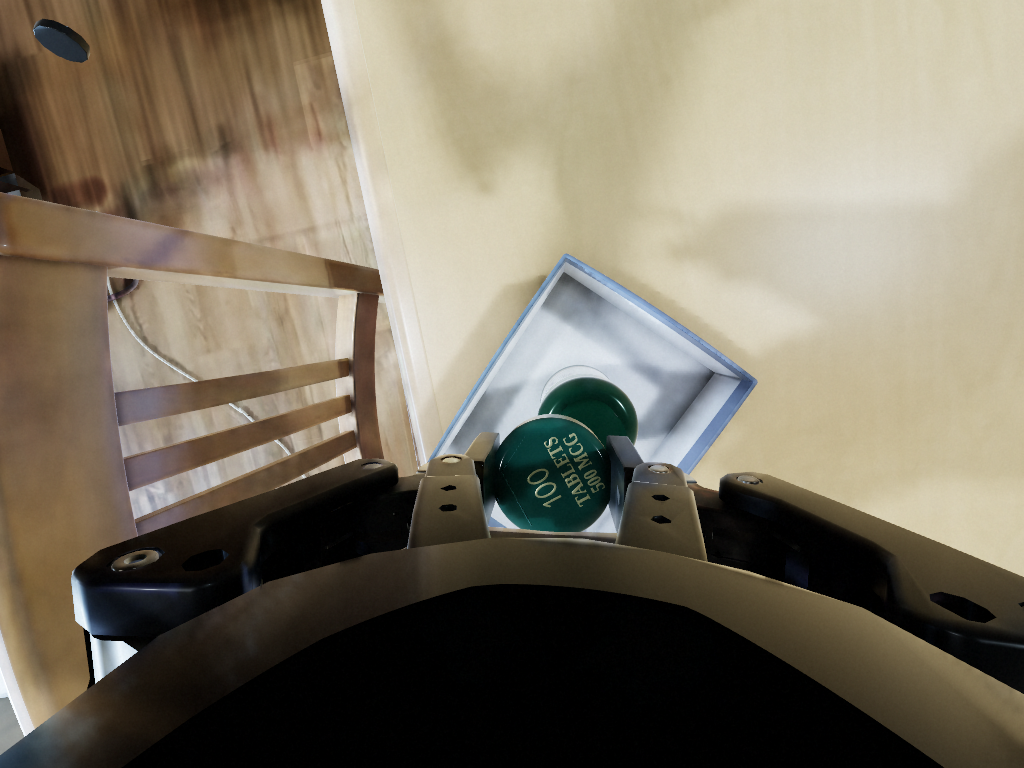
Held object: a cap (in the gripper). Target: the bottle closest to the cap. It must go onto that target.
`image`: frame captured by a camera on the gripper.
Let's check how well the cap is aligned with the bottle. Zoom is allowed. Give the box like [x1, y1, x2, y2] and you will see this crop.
[420, 320, 700, 600]
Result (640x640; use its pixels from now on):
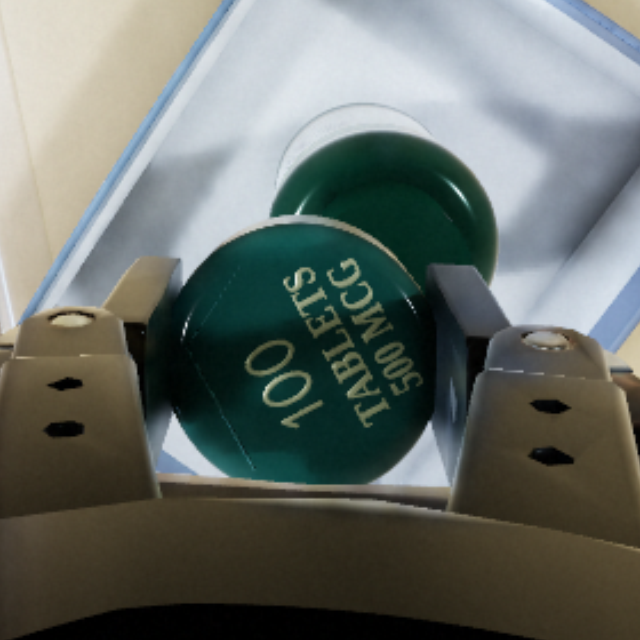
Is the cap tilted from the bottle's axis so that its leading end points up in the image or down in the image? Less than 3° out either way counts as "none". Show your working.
Leading end at (301, 337)
10 mm back along its center line: (300, 352)
If it were straight, that would be at (301, 359)
The difference has a component of 6.9 px up in the image
At about 6.46 px/mm, that's 6.9 / 6.46 = 1.1 mm
Its rear end leans asin(1.1 / 10) = 6° that way, so its leading end points down in the image
Answer: down
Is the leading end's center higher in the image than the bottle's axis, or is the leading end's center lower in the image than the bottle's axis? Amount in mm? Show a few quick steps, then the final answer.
Leading end at (301, 337), bottle at (391, 275)
Gap along the axis ≈ 34.7 mm
Pushed straight on, it lands at (302, 281)
Its miss has a component of 7.6 px down in the image
Scale that way ≈ 5.03 px/mm
Offset = 7.6 / 5.03 = 1.5 mm
Answer: lower, 1.5 mm
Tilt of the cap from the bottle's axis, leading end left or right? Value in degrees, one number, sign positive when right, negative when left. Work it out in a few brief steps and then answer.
Leading end at (301, 337)
10 mm back along its center line: (300, 352)
If it were straight, that would be at (301, 359)
The difference has a component of 0.5 px left
At about 6.73 px/mm, that's 0.5 / 6.73 = 0.1 mm
Its rear end leans asin(0.1 / 10) = 1° that way, so its leading end points right
Answer: 1
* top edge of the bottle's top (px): (393, 195)
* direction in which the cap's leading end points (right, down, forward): [0.10, -0.02, 0.99]
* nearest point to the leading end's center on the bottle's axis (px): (410, 331)
